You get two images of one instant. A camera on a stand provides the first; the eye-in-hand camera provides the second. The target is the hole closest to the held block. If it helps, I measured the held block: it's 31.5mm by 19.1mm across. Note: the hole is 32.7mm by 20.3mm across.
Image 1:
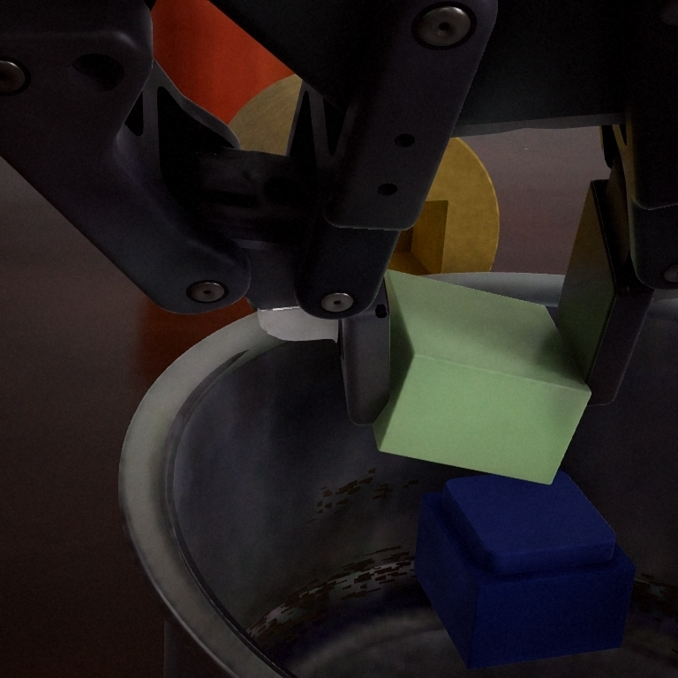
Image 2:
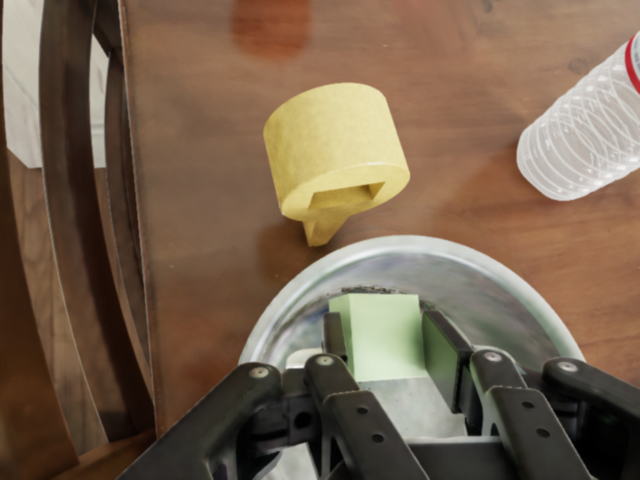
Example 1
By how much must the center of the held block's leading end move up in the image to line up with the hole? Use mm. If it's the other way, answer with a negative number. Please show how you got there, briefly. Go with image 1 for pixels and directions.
Leading end at (449, 331), hole at (374, 247)
Gap along the axis ≈ 46.6 mm
Pushed straight in, it lands at (371, 236)
Its miss has a component of 10.8 px up in the image
Scale that way ≈ 4.25 px/mm
Offset = 10.8 / 4.25 = 2.5 mm
Answer: -2.5
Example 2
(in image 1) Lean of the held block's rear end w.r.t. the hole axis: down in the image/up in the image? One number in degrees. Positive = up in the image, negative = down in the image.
-1
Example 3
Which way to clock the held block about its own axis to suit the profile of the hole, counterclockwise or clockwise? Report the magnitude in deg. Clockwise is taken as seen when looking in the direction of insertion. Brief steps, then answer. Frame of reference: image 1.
Across its leading end, its midline runs from (369, 313) to (527, 348)
Matched to the hole, that would run from (366, 330) to (532, 332)
So it's rolled about 13° clockwise
Answer: counterclockwise, 13 degrees
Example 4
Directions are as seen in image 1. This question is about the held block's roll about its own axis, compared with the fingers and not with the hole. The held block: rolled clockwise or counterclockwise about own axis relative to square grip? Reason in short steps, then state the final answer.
Across its leading end, its midline runs from (369, 313) to (527, 348)
Square in the fingers, that would run from (365, 340) to (532, 322)
So it's rolled about 20° clockwise
Answer: clockwise
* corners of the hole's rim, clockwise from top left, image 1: (304, 207), (448, 199), (439, 284), (299, 294)
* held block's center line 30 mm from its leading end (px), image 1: (482, 417)
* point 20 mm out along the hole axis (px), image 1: (405, 284)
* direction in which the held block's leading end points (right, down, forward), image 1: [-0.11, -0.48, 0.87]
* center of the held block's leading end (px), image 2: (372, 297)
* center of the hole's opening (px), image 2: (345, 196)
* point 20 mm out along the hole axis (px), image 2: (356, 238)
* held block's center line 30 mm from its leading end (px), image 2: (378, 374)
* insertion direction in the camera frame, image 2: [-0.23, -0.94, 0.26]
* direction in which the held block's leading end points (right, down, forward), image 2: [-0.04, -0.96, 0.27]
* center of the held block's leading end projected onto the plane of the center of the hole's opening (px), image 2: (344, 194)
